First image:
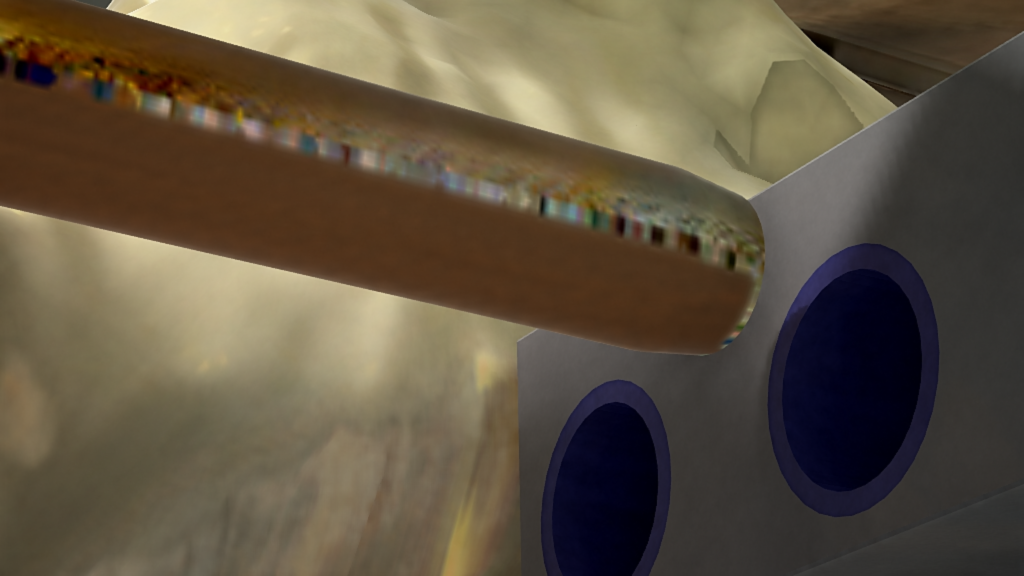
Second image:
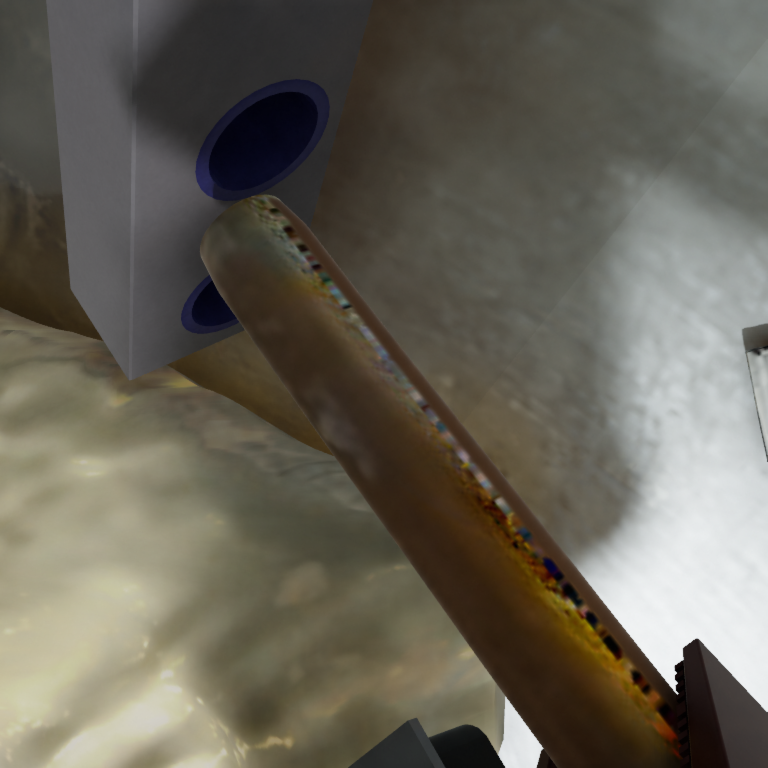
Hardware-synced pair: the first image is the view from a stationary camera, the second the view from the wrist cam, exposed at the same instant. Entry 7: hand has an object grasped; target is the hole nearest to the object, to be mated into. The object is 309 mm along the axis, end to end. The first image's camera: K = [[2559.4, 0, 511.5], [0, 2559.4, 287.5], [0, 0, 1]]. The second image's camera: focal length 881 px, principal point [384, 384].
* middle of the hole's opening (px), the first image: [849, 381]
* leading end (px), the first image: [722, 277]
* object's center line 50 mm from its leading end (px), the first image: [430, 206]
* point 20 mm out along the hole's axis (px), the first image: [734, 359]
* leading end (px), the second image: [239, 226]
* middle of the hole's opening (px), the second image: [265, 143]
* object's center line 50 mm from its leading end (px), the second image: [351, 373]
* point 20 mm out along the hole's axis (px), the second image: [307, 198]
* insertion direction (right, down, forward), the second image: [-0.57, -0.77, 0.28]
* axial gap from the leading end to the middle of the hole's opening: 15.5 mm
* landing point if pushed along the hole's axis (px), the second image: [207, 183]
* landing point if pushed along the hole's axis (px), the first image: [808, 295]

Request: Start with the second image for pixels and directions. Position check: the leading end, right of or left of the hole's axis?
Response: left

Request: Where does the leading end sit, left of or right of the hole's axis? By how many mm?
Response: left, 18.0 mm

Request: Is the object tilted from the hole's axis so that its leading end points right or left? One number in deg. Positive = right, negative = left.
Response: -1

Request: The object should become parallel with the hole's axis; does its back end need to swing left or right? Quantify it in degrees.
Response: left, 1°

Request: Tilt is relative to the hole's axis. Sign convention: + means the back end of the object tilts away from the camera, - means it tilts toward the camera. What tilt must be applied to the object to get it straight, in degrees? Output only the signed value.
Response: +3

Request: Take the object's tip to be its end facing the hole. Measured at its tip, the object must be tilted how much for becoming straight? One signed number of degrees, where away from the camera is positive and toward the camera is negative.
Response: -3°
